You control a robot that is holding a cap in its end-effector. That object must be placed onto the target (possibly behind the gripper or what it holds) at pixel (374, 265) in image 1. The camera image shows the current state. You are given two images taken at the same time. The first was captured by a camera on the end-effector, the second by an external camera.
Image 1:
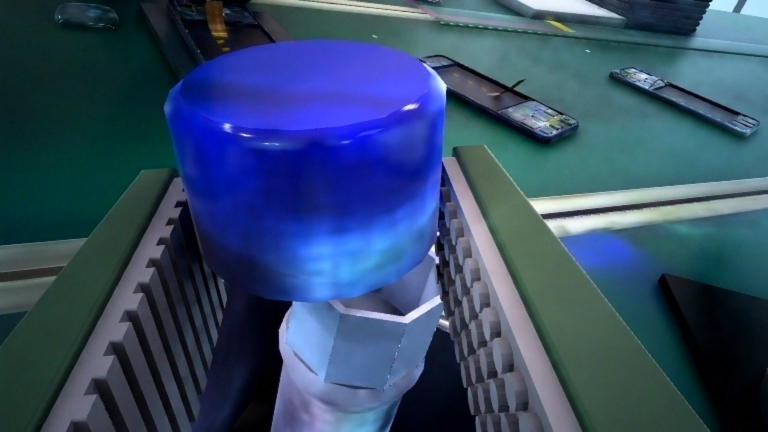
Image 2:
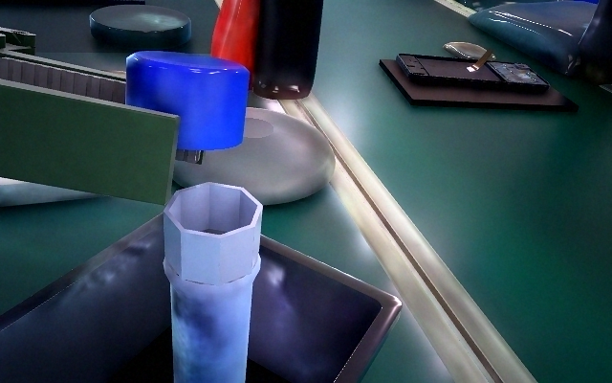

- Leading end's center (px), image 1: (320, 220)
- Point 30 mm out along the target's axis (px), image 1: (416, 117)
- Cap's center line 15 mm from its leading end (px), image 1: (312, 125)
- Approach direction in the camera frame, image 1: [-0.22, 0.80, 0.55]
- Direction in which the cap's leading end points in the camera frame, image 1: [0.01, 0.82, 0.57]
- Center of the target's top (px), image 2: (214, 207)
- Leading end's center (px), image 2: (185, 133)
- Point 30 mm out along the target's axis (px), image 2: (216, 114)
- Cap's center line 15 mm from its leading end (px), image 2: (188, 83)
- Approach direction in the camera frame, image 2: [-0.11, 0.84, 0.54]
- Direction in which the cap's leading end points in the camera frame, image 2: [-0.14, 0.93, 0.33]
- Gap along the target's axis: 17 mm
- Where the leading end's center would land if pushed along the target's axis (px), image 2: (185, 181)
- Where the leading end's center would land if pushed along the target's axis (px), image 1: (304, 302)
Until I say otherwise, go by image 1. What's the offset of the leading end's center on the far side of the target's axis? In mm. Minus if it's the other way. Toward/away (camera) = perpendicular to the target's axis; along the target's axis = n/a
-14
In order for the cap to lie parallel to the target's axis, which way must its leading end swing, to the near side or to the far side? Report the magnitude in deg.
Near side, 1.4°
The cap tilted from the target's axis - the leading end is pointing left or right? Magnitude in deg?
Right, 13.2°
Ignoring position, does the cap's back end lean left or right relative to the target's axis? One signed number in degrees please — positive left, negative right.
13.2
